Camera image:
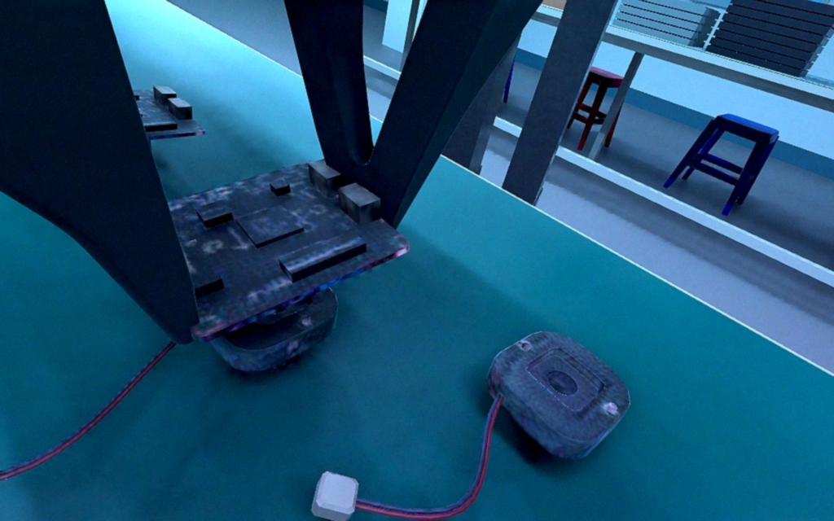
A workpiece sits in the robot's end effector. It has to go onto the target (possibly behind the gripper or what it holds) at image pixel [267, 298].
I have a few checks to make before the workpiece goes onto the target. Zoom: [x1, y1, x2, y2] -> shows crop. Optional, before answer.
[30, 40, 450, 460]
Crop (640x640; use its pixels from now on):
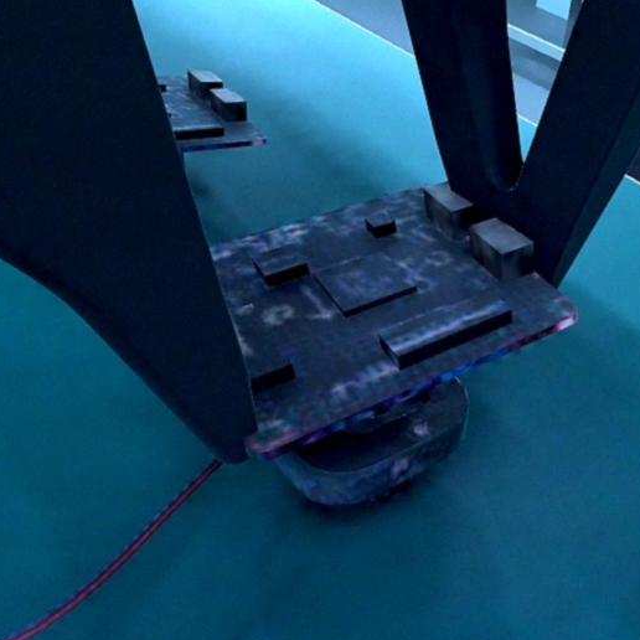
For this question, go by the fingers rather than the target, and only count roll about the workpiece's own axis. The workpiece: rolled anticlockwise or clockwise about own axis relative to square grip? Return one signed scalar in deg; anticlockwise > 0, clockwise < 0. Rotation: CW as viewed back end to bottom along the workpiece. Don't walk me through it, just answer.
-7
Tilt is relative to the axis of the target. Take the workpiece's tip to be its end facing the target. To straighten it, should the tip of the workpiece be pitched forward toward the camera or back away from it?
The tip should be pitched forward toward the camera.
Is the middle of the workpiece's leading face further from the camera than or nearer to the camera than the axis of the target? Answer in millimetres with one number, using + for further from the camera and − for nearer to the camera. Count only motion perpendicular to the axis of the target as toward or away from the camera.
0.2
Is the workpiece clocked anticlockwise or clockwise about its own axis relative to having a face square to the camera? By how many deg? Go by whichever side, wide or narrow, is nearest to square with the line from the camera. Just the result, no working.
anticlockwise, 18 degrees
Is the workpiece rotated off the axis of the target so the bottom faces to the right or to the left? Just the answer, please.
right
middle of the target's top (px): [361, 394]
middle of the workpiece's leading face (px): [364, 299]
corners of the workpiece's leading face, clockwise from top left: [154, 275], [429, 195], [582, 324], [257, 472]
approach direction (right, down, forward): [-0.21, 0.80, 0.56]
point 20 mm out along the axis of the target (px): [365, 266]
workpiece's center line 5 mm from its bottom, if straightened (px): [365, 264]
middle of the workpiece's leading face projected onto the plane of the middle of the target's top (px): [361, 393]
